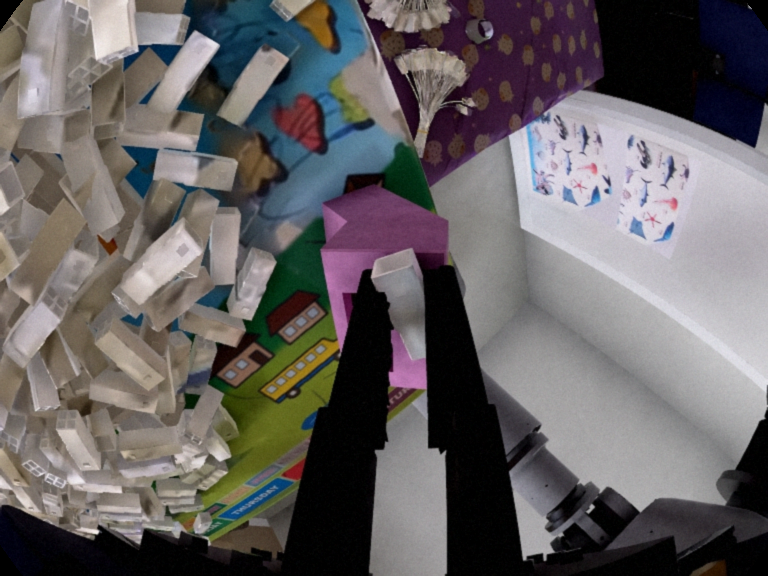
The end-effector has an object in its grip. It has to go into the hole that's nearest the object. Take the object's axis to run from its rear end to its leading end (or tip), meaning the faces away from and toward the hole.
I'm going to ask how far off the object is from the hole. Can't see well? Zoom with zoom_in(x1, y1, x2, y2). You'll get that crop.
zoom_in(250, 110, 560, 420)
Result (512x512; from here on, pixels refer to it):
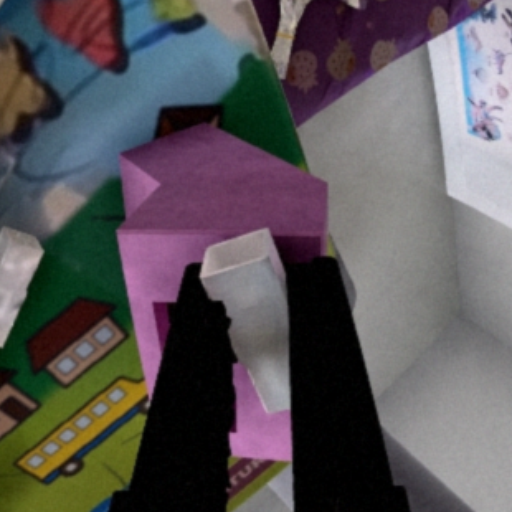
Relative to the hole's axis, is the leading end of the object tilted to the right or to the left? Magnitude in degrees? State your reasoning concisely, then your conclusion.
Leading end at [266, 309]
10 mm back along its center line: [266, 347]
If it were straight, that would be at [256, 346]
The difference has a component of 9.6 px to the right
At about 7.14 px/mm, that's 9.6 / 7.14 = 1.3 mm
Its rear end leans asin(1.3 / 10) = 7° that way, so its leading end points to the left
So: 7 degrees left
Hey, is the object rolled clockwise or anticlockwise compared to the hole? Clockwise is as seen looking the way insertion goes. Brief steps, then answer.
Across its leading end, its midline runs from [237, 317] to [295, 300]
Matched to the hole, that would run from [235, 310] to [297, 308]
So it's rolled about 17° anticlockwise
So: anticlockwise
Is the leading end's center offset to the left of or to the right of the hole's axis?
right
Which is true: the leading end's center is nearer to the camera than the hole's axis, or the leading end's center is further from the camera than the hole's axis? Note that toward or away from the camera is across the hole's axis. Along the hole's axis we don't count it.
nearer
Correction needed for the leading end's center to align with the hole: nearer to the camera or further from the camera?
further
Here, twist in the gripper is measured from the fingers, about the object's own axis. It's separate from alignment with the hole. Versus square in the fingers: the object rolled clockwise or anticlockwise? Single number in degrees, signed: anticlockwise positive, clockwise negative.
+16
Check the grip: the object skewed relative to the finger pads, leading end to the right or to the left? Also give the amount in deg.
0 degrees
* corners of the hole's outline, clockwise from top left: [152, 301], [228, 304], [239, 433], [174, 426]
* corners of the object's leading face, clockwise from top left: [206, 247], [268, 227], [318, 363], [264, 377]
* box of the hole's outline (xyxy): [152, 301, 239, 433]
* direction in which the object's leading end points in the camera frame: [0.07, -0.51, 0.86]
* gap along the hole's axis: 4.0 mm
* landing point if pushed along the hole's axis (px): [269, 296]
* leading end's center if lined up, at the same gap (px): [193, 386]
